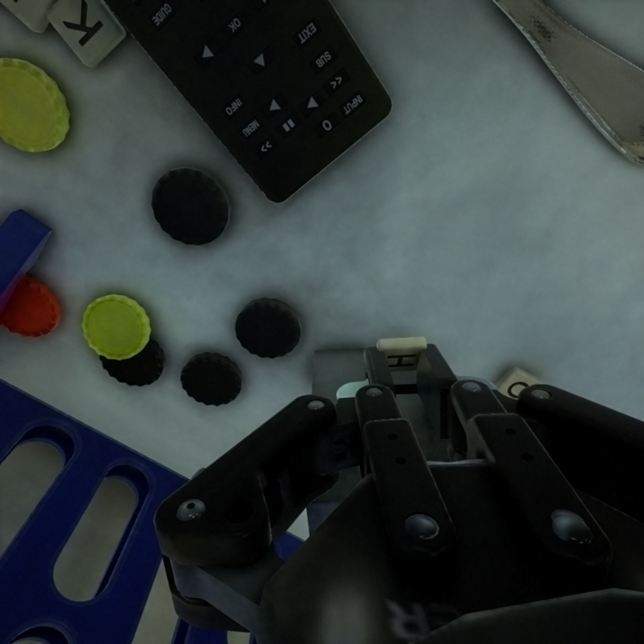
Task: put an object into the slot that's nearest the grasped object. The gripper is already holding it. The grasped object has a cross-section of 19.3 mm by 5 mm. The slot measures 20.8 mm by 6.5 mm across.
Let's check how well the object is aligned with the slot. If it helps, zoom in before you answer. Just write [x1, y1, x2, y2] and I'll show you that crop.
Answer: [320, 290, 440, 410]
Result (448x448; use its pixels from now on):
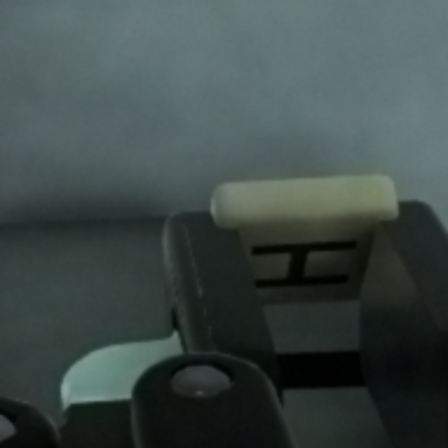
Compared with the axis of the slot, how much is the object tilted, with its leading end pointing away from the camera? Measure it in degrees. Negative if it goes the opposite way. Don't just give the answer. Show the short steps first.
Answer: If it were straight, the object would be seen about 55° from end-on
It's seen about 31° from end-on
Its back end leans 55 - 31 = 24° closer to the camera, so its leading end points farther from the camera
Answer: 24
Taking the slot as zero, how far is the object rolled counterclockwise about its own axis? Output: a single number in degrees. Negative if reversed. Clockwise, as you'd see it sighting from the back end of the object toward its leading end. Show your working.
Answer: Across its leading end, its midline runs from (205,293) to (371,285)
Matched to the slot, that would run from (205,292) to (372,287)
So it's rolled about 2° counterclockwise
Answer: 2
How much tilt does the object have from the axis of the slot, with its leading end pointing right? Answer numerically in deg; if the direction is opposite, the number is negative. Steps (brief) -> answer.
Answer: Leading end at (288,289)
10 mm back along its center line: (297,243)
If it were straight, that would be at (291,216)
The difference has a component of 7.5 px right
At about 9.15 px/mm, that's 7.5 / 9.15 = 0.8 mm
Its back end leans asin(0.8 / 10) = 5° that way, so its leading end points left
Answer: -5
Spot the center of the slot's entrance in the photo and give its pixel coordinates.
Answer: (288,371)
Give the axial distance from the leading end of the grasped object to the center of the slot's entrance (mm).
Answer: 12.0
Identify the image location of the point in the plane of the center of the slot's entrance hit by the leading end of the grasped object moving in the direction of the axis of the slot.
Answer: (285,372)
